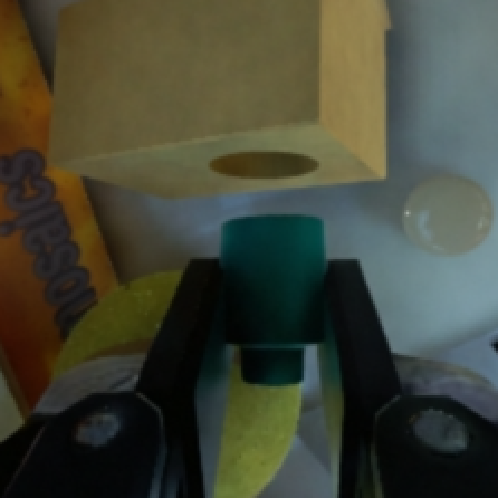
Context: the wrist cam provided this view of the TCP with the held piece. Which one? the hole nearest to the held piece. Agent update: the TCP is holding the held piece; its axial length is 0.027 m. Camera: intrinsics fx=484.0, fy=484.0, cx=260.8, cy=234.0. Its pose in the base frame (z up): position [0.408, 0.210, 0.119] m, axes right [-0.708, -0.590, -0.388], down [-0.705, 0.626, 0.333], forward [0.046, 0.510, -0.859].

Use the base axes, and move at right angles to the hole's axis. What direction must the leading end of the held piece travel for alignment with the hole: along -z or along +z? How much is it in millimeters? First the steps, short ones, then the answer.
Move right ≈ -1.8 mm, along [-0.72, -0.58, -0.37]
Move farther from the camera ≈ 1.8 mm, along [-0.05, 0.58, -0.81]
z: -1.8 × -0.37 + 1.8 × -0.81 = -0.8 mm
So: 0.8 mm -z
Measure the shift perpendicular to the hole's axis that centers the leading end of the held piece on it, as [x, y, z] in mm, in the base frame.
[1.2, 2.1, -0.8]
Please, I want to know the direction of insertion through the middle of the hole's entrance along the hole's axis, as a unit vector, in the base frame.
[0.69, -0.57, -0.45]
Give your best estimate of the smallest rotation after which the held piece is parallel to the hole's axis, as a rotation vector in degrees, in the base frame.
[0, 1, -1]
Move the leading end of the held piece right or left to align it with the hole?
left
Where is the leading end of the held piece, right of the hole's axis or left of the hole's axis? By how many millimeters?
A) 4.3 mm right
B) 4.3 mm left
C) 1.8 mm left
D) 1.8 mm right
D
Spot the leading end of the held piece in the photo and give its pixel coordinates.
(272, 221)
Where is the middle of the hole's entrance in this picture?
(263, 166)
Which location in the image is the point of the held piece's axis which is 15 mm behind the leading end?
(272, 307)
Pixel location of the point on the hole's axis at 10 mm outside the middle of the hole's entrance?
(261, 220)
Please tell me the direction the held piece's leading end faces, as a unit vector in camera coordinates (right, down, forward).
[0.00, -0.99, 0.12]
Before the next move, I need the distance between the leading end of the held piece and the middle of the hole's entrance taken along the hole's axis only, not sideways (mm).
10.3
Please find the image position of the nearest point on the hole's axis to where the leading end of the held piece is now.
(261, 222)
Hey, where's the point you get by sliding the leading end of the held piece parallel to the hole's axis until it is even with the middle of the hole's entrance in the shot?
(273, 163)
